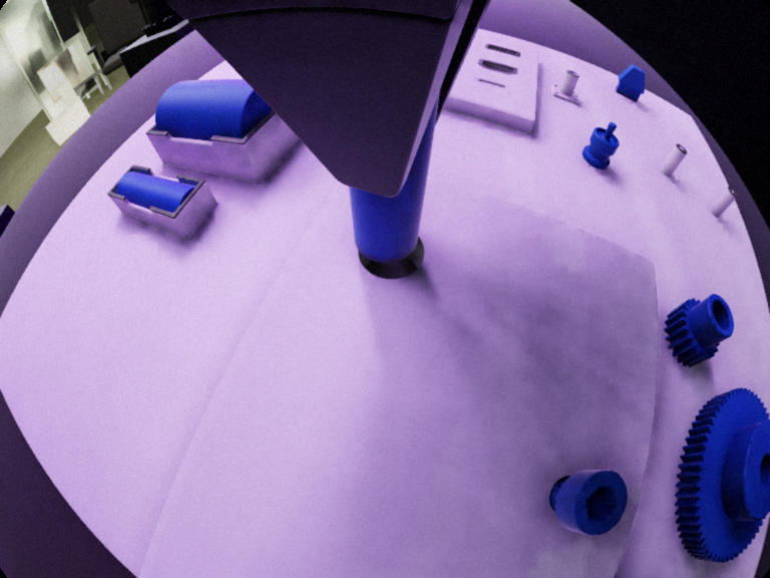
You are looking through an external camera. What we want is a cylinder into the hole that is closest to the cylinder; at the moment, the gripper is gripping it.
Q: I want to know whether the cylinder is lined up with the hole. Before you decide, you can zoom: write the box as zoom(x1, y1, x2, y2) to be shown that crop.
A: zoom(330, 190, 450, 310)
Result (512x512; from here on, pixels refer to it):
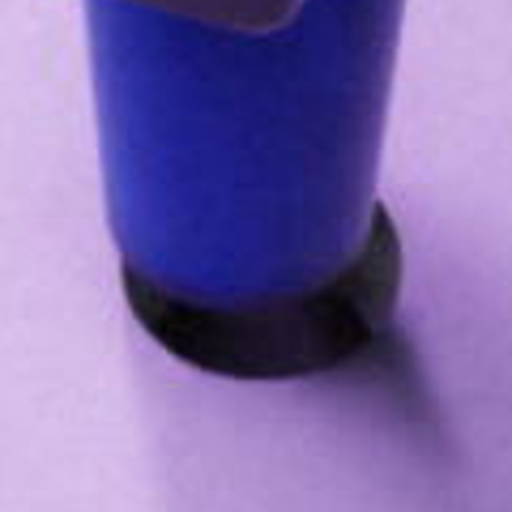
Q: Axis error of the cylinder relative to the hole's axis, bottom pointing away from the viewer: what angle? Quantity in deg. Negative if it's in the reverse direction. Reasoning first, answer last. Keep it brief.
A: If it were straight, the cylinder would be seen about 37° from end-on
It's seen about 37° from end-on
Its top leans 37 - 37 = 0°
So: 0
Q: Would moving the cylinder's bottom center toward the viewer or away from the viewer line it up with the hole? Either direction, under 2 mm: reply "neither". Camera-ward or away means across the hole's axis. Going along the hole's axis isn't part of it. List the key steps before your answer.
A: Bottom at [238, 203], hole at [262, 257]
Gap along the axis ≈ 2.2 mm
Pushed straight in, it lands at [238, 224]
Its miss has a component of 33.0 px away from the viewer
Scale that way ≈ 13.39 px/mm
Offset = 33.0 / 13.39 = 2.5 mm
So: toward
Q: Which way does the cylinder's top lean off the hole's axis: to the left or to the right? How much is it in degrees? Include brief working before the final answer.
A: Bottom at [238, 203]
10 mm back along its center line: [241, 92]
If it were straight, that would be at [236, 92]
The difference has a component of 4.1 px to the right
At about 18.52 px/mm, that's 4.1 / 18.52 = 0.2 mm
Its top leans asin(0.2 / 10) = 1° that way, so its bottom points to the left
So: right, 1°
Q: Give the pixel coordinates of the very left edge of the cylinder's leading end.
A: [104, 202]
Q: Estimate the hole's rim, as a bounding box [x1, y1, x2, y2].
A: [123, 151, 402, 377]
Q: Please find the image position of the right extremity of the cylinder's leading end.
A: [372, 205]
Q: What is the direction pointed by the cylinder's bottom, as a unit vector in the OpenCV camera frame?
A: [-0.01, 0.47, 0.88]
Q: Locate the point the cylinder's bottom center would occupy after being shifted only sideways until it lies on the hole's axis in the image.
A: [262, 236]
